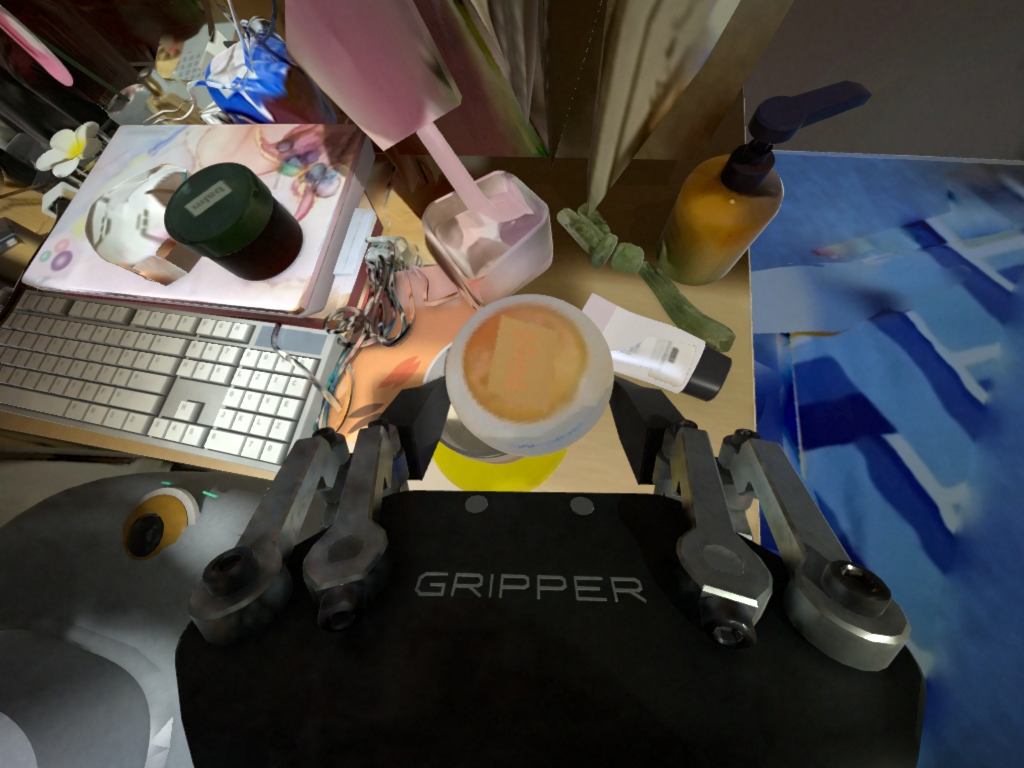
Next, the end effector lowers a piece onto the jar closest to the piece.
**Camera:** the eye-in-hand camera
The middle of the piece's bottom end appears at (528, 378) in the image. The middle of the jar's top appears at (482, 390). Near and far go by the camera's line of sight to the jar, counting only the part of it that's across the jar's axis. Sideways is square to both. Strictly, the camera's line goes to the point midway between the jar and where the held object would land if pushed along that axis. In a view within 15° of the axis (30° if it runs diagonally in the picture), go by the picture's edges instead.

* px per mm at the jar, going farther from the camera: 2.0
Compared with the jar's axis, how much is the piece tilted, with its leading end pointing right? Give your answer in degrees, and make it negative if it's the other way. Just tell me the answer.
-3
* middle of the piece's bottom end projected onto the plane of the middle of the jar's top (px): (529, 382)
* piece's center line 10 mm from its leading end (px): (528, 372)
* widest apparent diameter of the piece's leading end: 152 px
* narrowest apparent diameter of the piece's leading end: 145 px
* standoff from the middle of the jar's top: 6.5 mm
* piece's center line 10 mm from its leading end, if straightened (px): (526, 372)
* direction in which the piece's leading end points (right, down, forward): [0.05, 0.27, 0.96]
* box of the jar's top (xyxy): [421, 331, 547, 456]
